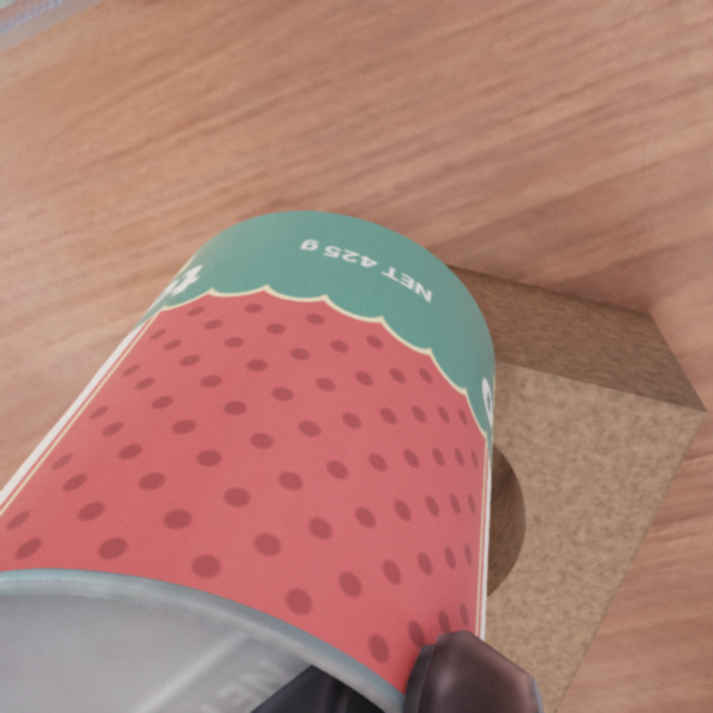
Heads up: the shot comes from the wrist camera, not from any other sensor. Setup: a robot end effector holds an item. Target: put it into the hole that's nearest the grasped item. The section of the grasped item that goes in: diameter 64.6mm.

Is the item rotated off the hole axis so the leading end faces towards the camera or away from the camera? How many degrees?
7° towards
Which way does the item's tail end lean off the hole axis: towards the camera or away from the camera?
Away
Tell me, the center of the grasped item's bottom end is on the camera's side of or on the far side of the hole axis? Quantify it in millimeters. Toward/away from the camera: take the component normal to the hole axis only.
38 mm to the camera's side
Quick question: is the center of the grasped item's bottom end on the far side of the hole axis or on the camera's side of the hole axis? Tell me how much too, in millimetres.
38 mm to the camera's side
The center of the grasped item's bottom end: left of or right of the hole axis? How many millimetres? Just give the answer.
17 mm left
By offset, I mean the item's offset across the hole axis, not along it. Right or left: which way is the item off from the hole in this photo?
It's off to the left.
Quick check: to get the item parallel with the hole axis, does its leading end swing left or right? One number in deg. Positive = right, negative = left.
-2
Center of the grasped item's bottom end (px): (325, 365)
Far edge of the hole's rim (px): (349, 625)
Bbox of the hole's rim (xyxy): [231, 391, 525, 629]
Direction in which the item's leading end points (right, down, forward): [0.17, -0.54, 0.82]
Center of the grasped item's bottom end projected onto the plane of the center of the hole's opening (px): (329, 352)
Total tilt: 8°
